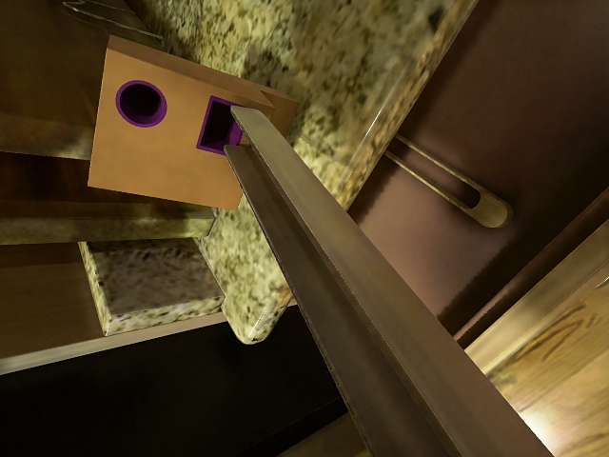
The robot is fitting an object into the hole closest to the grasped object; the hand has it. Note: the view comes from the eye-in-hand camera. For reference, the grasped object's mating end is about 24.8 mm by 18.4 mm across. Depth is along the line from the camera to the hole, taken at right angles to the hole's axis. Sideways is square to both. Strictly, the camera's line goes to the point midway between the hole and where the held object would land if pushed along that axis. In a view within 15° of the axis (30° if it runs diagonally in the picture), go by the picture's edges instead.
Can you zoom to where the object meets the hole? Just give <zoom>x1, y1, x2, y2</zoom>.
<zoom>140, 40, 300, 200</zoom>
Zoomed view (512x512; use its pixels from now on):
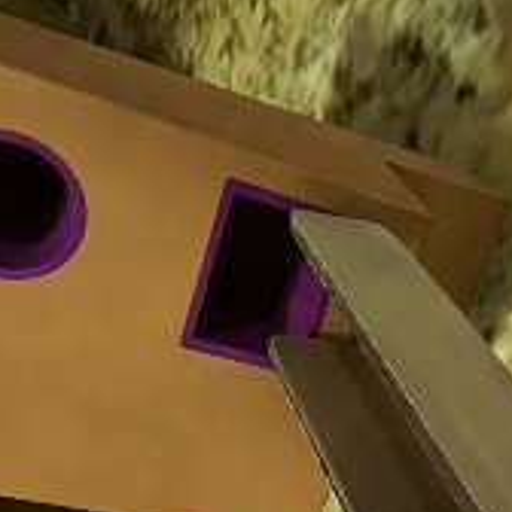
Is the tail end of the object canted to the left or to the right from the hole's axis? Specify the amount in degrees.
0°
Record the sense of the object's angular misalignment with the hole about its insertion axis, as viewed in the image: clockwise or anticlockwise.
anticlockwise
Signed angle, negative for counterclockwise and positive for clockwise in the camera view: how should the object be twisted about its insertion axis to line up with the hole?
8°
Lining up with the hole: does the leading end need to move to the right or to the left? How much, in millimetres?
8.3 mm left
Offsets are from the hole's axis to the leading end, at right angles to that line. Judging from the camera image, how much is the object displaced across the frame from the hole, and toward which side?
8.3 mm toward the right
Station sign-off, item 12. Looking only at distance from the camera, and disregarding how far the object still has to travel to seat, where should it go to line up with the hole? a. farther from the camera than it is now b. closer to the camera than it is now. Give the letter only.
b
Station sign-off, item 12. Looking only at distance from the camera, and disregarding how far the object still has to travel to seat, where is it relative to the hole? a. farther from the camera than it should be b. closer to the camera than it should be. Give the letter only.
a
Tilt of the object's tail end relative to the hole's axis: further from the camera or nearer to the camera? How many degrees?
0°
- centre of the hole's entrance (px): (267, 283)
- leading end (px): (324, 285)
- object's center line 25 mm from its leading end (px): (361, 343)
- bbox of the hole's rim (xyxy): [191, 192, 344, 364]
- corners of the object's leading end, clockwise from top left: (289, 207), (382, 223), (355, 356), (267, 346)
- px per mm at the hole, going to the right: 5.7
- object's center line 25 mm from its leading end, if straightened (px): (360, 344)
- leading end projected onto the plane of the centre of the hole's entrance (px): (318, 277)
